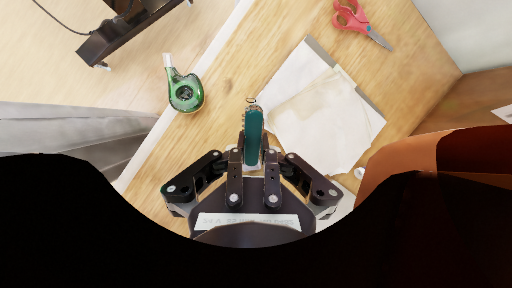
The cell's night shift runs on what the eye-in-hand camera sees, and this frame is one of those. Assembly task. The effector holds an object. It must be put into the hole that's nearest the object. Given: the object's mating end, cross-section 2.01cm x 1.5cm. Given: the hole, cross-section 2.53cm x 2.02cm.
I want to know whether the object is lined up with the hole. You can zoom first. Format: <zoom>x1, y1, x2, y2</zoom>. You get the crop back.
<zoom>200, 90, 300, 190</zoom>
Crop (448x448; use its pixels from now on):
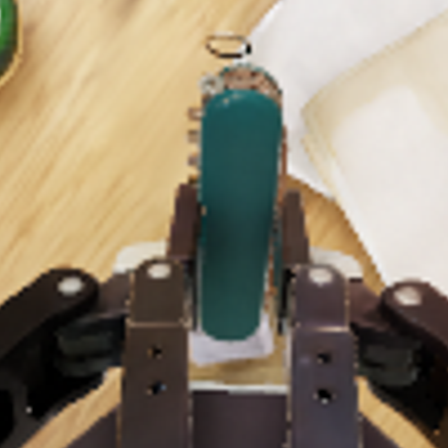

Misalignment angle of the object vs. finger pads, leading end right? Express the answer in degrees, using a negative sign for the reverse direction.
0

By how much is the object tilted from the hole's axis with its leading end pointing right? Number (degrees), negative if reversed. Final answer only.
-1

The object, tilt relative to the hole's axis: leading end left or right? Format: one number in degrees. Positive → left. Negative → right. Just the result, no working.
1
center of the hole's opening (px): [228, 333]
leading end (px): [229, 327]
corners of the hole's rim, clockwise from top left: [186, 315], [259, 305], [272, 352], [194, 364]
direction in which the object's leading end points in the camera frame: [-0.05, 0.72, 0.70]
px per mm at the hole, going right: 3.0
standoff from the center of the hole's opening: 5.8 mm
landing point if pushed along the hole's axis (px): [229, 338]
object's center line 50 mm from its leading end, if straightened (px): [229, 210]
